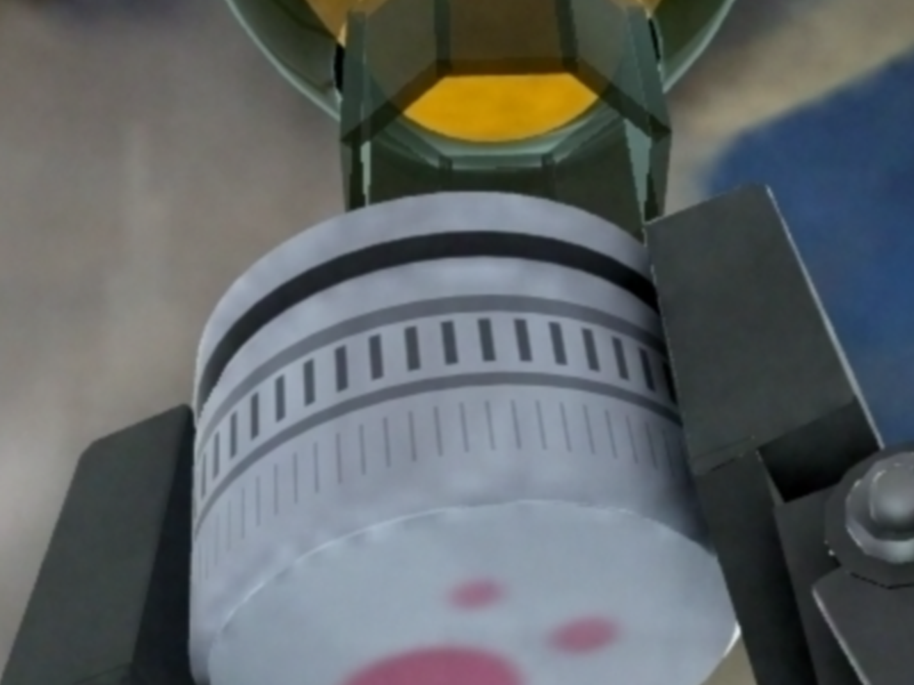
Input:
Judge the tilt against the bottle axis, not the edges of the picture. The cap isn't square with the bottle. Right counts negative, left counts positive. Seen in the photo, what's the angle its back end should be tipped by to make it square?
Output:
4.3°
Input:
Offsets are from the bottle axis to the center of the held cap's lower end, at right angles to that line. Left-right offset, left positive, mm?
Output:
4 mm
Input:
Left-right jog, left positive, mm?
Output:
-4 mm
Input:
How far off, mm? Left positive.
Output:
4 mm
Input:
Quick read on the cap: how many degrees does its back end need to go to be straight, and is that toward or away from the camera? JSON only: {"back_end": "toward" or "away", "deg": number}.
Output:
{"back_end": "toward", "deg": 2.5}
